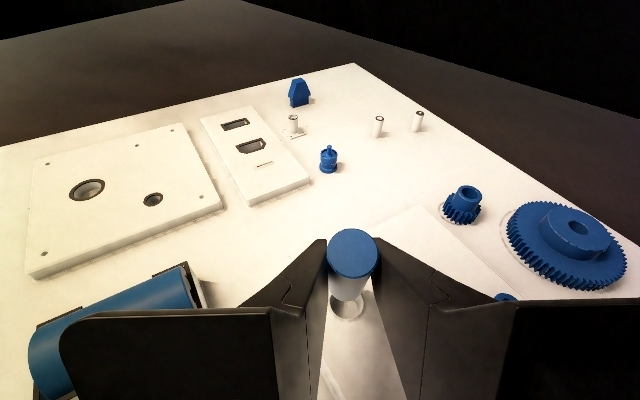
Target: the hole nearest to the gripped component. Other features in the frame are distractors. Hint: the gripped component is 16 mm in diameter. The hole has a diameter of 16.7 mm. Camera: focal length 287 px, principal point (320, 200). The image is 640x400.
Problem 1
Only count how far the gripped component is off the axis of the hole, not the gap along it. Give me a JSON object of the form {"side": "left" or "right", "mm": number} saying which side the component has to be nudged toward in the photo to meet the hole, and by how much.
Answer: {"side": "right", "mm": 2.4}
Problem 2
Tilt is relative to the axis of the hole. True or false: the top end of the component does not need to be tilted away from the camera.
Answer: False
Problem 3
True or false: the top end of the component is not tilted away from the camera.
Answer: True
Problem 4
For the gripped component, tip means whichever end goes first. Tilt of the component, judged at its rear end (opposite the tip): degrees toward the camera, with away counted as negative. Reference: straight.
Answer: 15°
